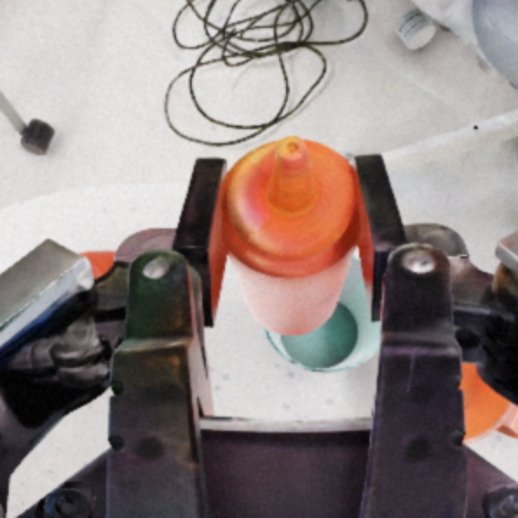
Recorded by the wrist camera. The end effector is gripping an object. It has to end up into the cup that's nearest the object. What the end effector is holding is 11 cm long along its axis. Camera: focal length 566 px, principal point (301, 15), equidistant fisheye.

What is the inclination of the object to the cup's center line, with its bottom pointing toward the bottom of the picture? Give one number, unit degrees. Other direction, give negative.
-3
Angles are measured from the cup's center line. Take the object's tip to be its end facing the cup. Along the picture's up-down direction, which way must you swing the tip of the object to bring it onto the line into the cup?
Downward
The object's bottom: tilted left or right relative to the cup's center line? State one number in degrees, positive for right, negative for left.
-1
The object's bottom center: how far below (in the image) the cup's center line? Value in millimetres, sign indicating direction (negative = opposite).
-7
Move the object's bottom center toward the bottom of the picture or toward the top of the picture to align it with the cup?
Down
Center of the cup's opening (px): (327, 310)
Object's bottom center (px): (291, 290)
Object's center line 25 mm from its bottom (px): (293, 278)
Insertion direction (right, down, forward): [-0.02, 0.65, 0.76]
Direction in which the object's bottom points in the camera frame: [-0.04, 0.61, 0.79]
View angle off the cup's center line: 11°
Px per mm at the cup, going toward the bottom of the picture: 2.6
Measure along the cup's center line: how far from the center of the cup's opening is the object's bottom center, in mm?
Unclear from nearly end-on: probably 0 to 20 mm. A look from the side would help.
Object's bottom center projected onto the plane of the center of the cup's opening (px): (291, 293)
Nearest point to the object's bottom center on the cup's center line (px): (328, 308)
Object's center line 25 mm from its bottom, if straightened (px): (291, 274)
